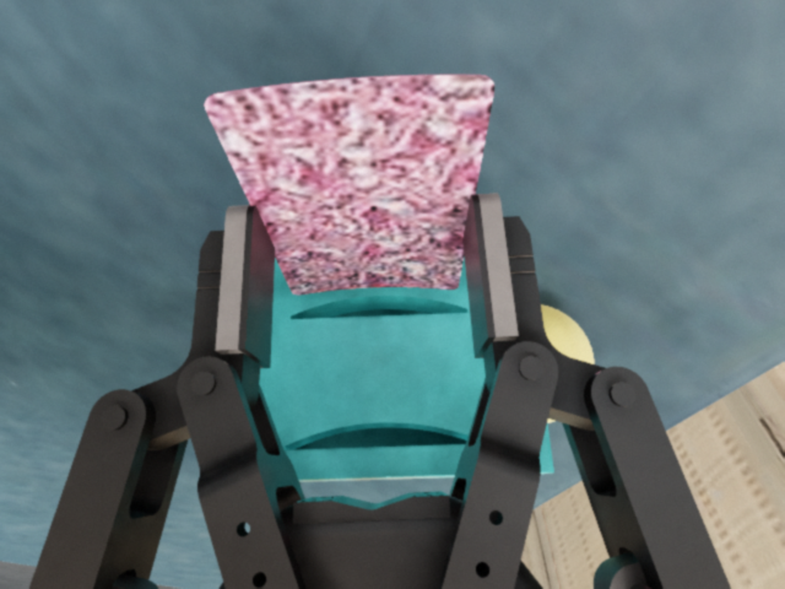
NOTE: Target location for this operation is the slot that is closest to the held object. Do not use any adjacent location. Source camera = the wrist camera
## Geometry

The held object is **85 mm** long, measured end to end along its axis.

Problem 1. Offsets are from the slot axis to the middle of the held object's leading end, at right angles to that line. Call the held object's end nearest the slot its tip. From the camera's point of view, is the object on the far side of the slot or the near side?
The far side
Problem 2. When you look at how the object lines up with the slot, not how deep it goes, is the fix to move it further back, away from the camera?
No
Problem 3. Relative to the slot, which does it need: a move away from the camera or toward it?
toward
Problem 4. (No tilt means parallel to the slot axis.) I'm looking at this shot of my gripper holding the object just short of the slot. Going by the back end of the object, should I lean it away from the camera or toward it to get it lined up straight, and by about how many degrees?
Toward the camera, 6°
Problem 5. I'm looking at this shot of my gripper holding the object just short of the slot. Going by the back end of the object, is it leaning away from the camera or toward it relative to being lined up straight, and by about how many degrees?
Away from the camera, 6°
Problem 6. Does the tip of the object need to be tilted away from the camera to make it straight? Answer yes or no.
yes
